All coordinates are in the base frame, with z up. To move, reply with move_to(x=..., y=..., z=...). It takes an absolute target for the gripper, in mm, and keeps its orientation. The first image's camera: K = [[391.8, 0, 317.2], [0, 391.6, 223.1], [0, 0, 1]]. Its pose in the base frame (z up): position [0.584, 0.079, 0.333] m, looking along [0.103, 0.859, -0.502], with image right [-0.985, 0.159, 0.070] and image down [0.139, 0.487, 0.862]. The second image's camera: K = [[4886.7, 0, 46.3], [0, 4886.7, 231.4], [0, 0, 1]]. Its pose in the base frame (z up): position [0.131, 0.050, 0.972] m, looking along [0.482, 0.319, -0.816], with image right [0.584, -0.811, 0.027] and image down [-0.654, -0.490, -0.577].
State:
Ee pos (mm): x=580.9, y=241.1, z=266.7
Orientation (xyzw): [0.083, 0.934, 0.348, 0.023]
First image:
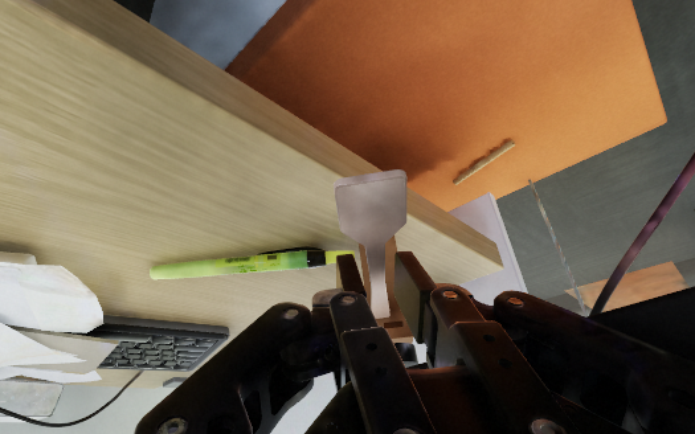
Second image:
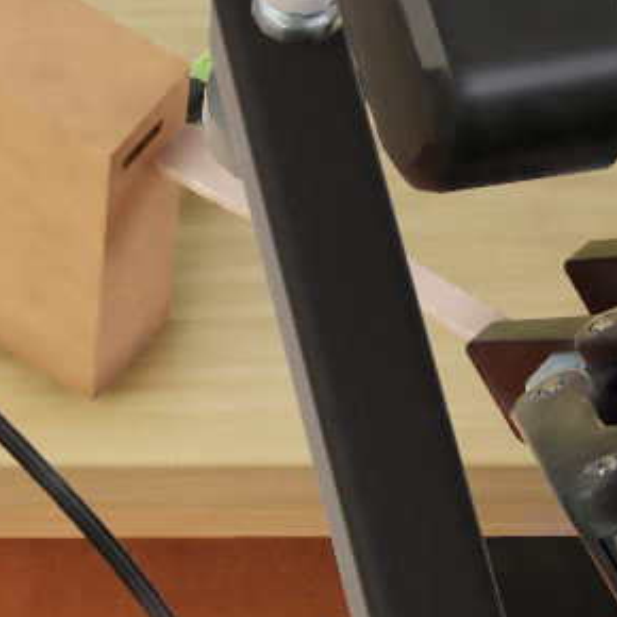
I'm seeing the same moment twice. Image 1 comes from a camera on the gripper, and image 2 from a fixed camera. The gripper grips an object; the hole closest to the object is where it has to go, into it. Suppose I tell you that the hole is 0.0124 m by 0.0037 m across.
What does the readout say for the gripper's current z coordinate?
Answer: 266.7
